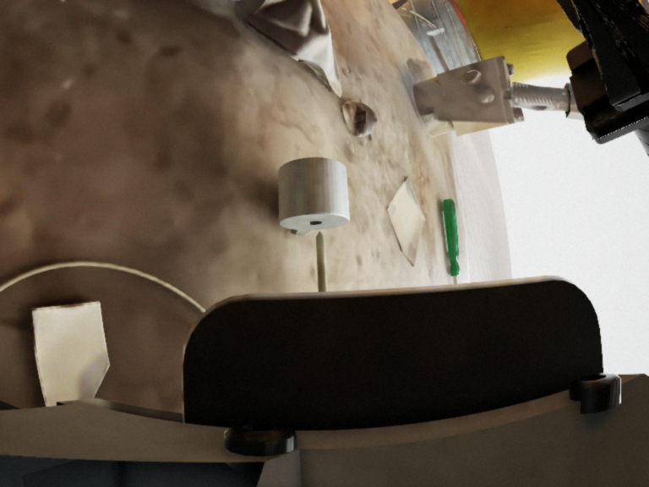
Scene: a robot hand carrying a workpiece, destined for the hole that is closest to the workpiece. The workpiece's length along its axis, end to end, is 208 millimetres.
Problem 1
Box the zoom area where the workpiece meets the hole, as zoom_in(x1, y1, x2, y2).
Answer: zoom_in(280, 190, 380, 290)
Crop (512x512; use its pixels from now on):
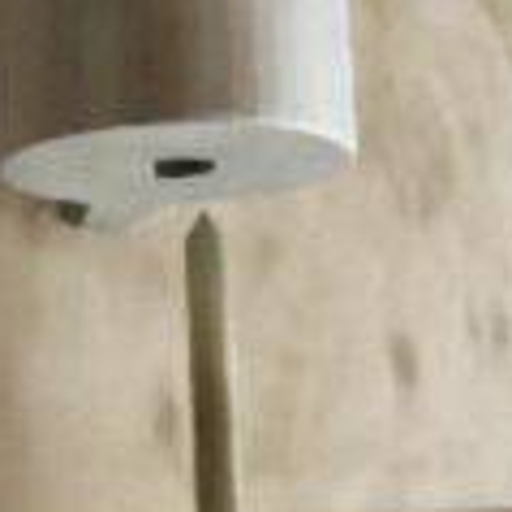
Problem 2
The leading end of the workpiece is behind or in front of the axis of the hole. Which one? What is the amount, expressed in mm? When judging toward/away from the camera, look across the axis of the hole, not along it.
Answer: 0.2 mm behind
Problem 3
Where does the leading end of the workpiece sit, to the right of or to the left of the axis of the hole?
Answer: Right
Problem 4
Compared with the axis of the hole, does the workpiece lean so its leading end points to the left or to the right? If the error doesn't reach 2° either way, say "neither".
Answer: neither
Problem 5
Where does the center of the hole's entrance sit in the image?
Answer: x=176, y=168
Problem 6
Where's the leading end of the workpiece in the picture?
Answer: x=204, y=207
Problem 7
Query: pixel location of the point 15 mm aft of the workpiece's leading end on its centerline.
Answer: x=212, y=377
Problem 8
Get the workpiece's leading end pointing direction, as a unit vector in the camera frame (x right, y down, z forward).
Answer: [-0.05, -0.96, 0.29]
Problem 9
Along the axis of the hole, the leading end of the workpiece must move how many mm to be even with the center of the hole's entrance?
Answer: 3.6 mm
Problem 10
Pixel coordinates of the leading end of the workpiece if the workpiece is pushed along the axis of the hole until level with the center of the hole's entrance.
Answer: x=202, y=167
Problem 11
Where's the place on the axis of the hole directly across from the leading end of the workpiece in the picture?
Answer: x=178, y=208
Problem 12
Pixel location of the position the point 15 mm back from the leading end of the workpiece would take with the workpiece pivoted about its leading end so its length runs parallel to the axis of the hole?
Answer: x=212, y=381
